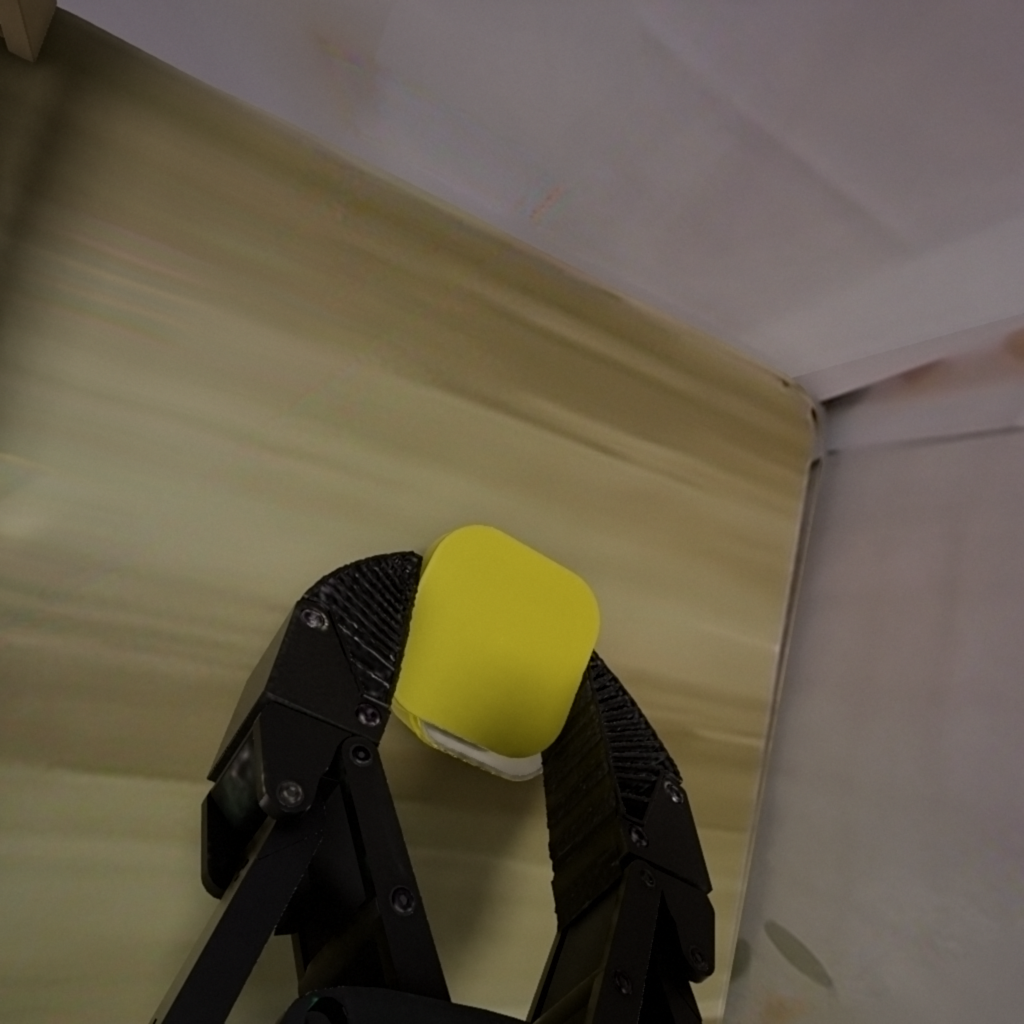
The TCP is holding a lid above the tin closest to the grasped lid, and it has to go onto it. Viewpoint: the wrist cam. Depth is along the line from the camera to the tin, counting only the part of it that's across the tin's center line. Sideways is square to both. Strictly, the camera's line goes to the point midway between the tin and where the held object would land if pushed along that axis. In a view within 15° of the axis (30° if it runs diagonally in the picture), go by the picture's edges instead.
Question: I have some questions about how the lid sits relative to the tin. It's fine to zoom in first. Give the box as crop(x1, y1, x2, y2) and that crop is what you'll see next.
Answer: crop(210, 420, 700, 910)
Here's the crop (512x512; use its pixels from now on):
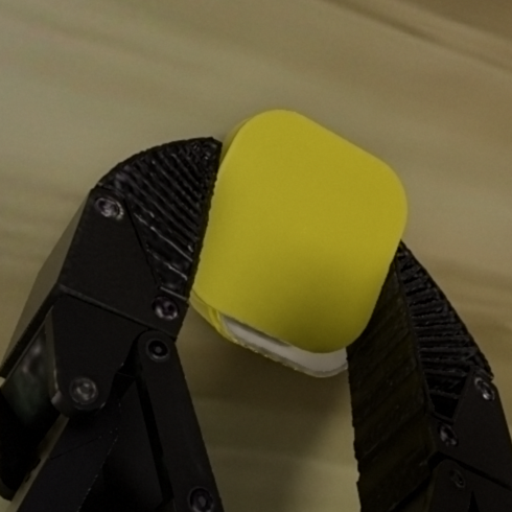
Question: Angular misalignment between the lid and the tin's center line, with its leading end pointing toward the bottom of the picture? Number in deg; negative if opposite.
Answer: 6
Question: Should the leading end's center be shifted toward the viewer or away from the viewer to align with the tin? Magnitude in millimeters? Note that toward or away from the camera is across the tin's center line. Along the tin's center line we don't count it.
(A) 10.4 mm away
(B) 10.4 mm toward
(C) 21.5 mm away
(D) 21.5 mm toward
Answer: C
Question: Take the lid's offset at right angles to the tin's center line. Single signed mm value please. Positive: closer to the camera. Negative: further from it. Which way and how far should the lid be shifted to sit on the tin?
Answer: -21.5
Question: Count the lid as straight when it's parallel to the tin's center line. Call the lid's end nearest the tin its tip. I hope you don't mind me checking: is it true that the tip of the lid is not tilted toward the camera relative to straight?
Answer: Yes
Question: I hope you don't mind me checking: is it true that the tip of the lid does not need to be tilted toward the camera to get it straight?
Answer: No
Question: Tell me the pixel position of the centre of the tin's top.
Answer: (314, 277)
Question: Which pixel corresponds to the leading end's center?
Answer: (289, 229)
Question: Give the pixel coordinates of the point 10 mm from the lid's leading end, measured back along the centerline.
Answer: (302, 229)
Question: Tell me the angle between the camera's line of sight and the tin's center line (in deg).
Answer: 28°
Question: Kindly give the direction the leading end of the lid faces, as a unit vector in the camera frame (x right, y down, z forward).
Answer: [-0.39, 0.17, 0.90]
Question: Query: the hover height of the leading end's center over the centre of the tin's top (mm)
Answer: 15.8 mm
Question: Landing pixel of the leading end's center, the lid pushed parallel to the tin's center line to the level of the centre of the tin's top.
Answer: (267, 221)
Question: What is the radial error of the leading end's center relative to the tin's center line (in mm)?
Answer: 23.7 mm
